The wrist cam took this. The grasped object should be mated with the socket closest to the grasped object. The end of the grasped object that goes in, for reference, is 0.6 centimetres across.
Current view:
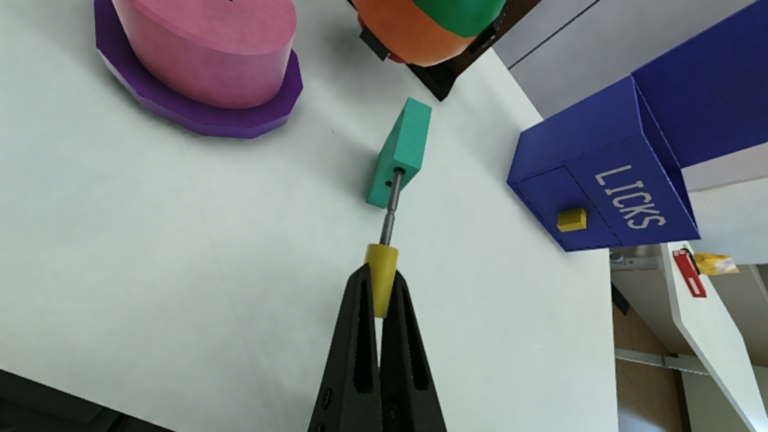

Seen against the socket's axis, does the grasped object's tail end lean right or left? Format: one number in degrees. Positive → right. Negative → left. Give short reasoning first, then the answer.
Leading end at (399, 171)
50 mm back along its center line: (382, 251)
If it were straight, that would be at (381, 249)
The difference has a component of 1.6 px right
At about 1.84 px/mm, that's 1.6 / 1.84 = 0.9 mm
Its tail end leans asin(0.9 / 50) = 1° that way, so its leading end points left
Final answer: 1

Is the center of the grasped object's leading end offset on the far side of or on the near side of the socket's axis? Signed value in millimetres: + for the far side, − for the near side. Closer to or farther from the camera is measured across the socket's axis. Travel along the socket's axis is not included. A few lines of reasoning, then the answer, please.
Leading end at (399, 171), socket at (399, 171)
Gap along the axis ≈ 1.0 mm
Pushed straight in, it lands at (399, 170)
Its miss has a component of 0.7 px to the near side
Scale that way ≈ 0.94 px/mm
Offset = 0.7 / 0.94 = 0.7 mm
Final answer: -0.7

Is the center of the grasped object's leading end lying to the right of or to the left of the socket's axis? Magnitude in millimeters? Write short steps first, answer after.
Leading end at (399, 171), socket at (399, 171)
Gap along the axis ≈ 1.0 mm
Pushed straight in, it lands at (399, 170)
Its miss has a component of 0.1 px right
Scale that way ≈ 1.62 px/mm
Offset = 0.1 / 1.62 = 0.1 mm
Final answer: right, 0.1 mm

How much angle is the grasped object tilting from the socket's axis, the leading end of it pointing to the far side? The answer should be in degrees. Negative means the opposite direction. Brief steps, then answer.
If it were straight, the grasped object would be seen about 56° from end-on
It's seen about 63° from end-on
Its tail end leans 63 - 56 = 7° to the far side, so its leading end points to the near side
Final answer: -7

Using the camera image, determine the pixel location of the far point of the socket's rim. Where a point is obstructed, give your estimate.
(398, 174)

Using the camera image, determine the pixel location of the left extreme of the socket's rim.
(392, 169)

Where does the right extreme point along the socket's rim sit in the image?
(405, 172)

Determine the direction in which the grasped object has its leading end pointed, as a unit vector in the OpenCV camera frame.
[0.20, -0.94, 0.28]

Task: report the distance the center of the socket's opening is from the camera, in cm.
14.9 cm
